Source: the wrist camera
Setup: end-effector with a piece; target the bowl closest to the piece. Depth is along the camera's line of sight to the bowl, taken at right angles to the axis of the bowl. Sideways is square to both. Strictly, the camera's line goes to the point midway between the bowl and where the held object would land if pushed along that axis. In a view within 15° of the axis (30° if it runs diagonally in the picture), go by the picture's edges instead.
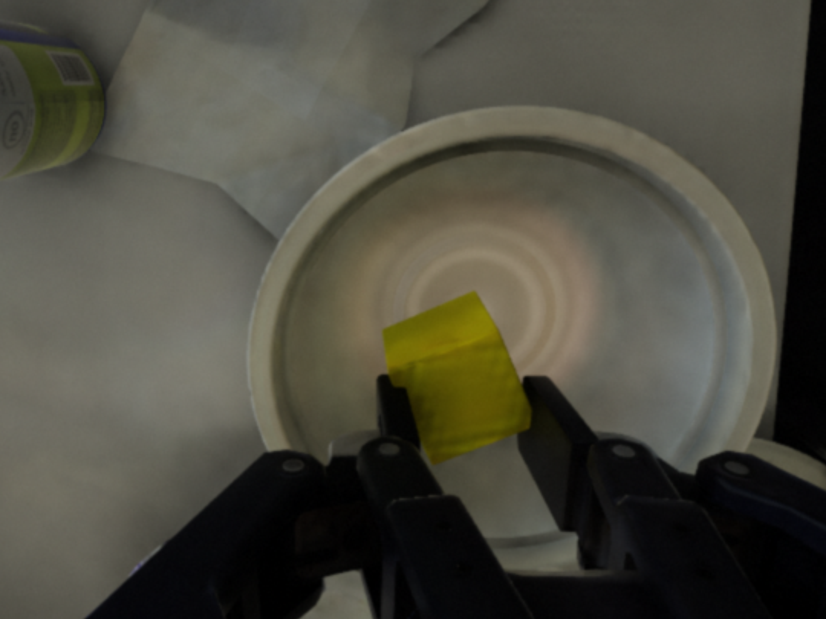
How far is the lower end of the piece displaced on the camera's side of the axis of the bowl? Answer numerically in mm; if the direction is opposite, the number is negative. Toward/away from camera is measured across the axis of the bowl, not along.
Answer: 14.3

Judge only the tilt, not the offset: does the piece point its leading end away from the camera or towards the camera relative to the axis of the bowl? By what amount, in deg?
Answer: towards, 2 degrees

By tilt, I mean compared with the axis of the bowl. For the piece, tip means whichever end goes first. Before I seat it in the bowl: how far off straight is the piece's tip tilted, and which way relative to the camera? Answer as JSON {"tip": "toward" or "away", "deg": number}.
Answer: {"tip": "toward", "deg": 2}

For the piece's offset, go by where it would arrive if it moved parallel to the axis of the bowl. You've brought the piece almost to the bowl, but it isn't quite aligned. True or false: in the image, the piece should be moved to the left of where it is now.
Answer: False

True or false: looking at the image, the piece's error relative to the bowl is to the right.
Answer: False

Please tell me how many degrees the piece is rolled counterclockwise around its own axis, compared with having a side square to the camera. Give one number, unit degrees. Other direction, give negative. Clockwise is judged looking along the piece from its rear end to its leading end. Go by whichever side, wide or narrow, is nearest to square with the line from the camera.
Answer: 4

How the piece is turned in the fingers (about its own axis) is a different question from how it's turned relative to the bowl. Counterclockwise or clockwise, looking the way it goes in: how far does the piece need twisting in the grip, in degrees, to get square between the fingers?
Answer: clockwise, 25 degrees

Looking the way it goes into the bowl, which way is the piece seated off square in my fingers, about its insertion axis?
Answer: Counterclockwise

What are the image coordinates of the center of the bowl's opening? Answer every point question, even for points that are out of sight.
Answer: x=505, y=373

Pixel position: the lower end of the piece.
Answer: x=446, y=351

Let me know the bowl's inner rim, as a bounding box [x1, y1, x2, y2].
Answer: [275, 137, 745, 565]

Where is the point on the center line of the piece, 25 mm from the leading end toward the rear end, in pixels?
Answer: x=461, y=392

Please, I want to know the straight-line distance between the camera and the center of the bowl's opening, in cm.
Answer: 19.7 cm

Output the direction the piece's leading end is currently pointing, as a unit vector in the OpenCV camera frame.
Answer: [0.01, -0.30, 0.95]

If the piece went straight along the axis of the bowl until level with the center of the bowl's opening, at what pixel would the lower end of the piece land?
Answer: x=445, y=347

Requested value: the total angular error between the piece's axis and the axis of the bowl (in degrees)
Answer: 2 degrees
